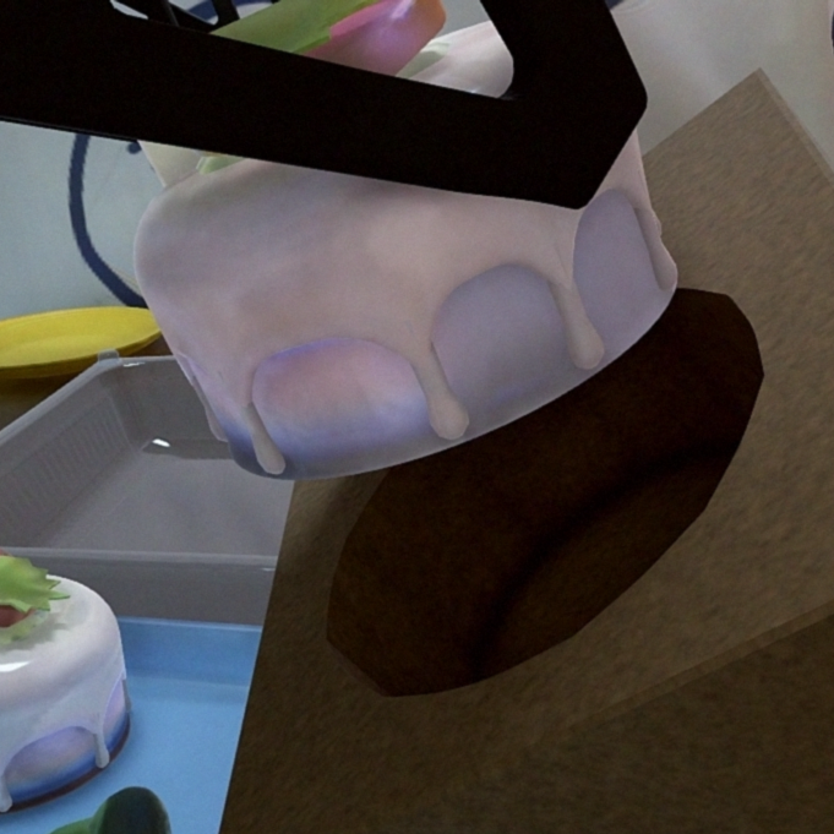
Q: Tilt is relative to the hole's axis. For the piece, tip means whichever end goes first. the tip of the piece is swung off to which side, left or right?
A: left
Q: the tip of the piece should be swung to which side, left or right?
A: right
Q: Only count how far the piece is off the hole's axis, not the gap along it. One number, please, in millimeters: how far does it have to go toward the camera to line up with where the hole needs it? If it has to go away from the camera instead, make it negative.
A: +17.7 mm
